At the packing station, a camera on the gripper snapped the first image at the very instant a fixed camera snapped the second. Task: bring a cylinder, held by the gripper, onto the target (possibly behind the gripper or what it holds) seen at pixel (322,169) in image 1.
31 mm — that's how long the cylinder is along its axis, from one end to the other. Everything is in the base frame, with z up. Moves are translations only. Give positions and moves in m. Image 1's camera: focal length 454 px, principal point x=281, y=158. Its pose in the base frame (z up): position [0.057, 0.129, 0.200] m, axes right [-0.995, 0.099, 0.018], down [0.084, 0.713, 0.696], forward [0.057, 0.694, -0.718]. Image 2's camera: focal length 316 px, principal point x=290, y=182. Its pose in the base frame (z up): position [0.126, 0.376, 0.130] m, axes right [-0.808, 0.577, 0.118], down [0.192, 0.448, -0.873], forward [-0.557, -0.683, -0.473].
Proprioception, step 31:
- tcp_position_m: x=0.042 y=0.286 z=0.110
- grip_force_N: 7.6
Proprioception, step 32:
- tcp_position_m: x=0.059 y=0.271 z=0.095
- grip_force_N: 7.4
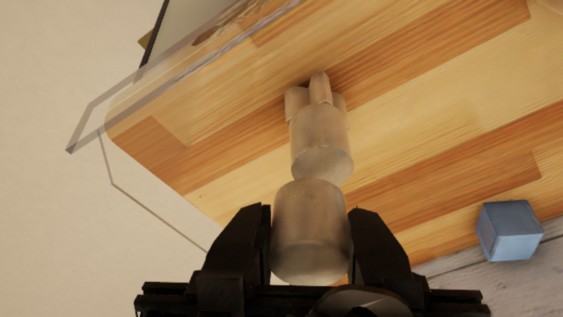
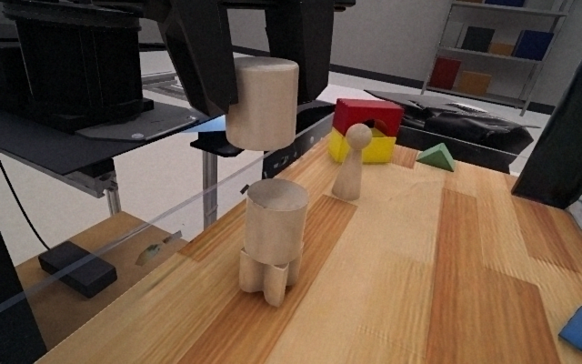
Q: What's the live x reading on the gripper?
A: 0.059 m

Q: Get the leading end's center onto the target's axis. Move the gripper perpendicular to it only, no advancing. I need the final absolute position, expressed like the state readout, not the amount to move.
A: x=0.052 y=0.279 z=0.095

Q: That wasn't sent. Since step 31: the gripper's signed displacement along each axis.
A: x=0.017 y=-0.015 z=-0.015
